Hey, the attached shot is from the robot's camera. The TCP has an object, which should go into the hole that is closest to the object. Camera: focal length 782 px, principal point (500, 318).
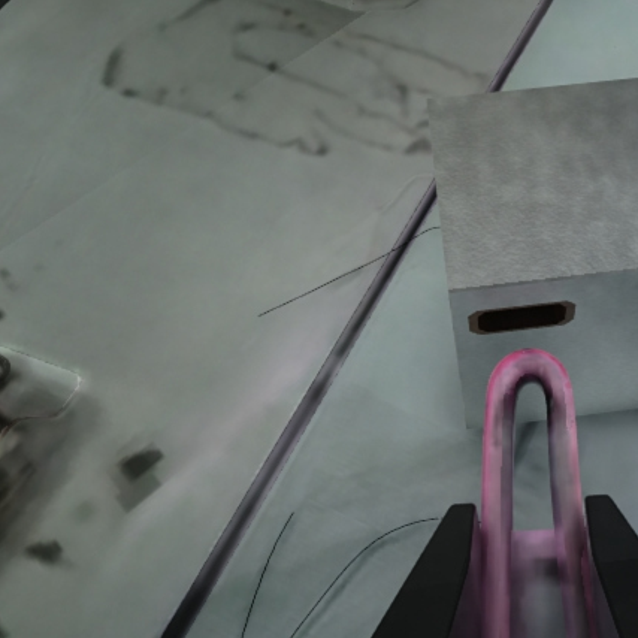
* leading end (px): (528, 354)
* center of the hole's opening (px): (522, 318)
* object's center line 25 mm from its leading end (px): (533, 481)
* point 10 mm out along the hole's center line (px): (529, 364)
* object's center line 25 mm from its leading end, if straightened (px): (549, 482)
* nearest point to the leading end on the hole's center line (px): (528, 357)
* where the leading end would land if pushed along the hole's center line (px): (522, 314)
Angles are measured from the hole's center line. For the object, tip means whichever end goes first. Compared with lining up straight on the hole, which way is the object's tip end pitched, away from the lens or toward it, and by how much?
Away from the lens, 3.8°
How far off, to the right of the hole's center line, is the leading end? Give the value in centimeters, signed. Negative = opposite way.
0.01
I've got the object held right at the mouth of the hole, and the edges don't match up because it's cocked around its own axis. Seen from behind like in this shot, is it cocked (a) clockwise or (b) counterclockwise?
b
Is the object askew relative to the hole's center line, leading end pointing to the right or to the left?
right
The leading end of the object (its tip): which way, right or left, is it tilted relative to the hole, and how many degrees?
Right, 6.1°
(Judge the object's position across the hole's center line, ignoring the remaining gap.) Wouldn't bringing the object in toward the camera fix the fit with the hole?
No
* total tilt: 7.2 deg
